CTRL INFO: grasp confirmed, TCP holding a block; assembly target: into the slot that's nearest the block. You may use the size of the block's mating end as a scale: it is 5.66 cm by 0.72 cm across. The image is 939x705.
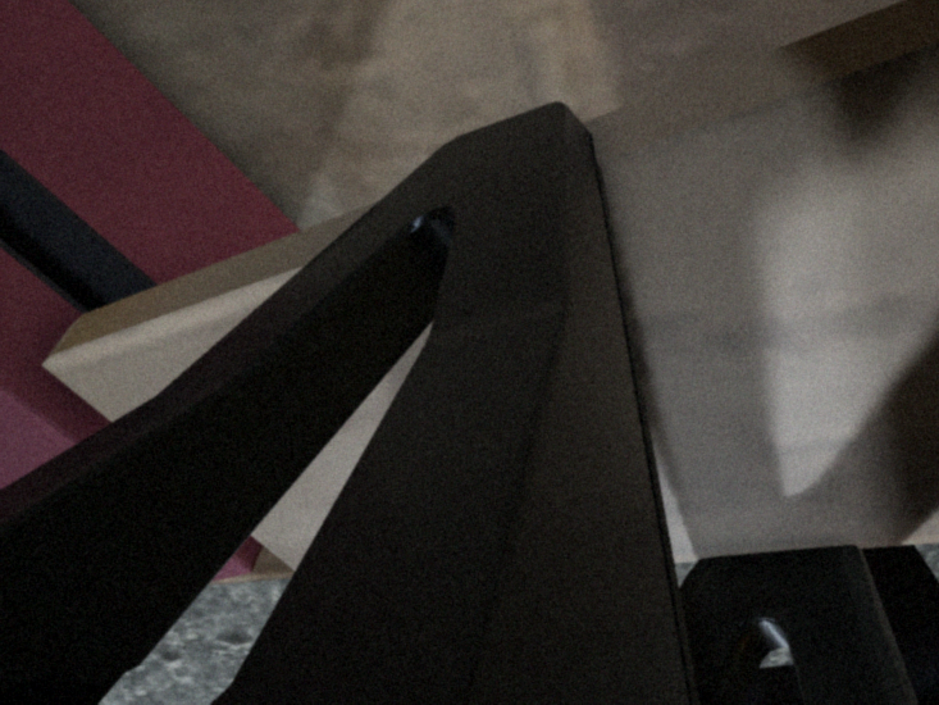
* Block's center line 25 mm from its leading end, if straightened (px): (319, 428)
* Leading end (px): (203, 469)
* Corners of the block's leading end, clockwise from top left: (67, 323), (333, 551), (316, 591), (38, 364)
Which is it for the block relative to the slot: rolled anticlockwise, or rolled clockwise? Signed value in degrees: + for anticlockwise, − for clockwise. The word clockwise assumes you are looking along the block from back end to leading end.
0.4
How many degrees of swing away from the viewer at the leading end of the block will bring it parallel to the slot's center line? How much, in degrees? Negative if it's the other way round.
0.5
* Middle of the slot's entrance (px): (109, 288)
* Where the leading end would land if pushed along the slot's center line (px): (174, 479)
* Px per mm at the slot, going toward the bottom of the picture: 6.9
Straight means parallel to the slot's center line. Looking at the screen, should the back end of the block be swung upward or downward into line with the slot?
upward
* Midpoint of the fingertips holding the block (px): (679, 356)
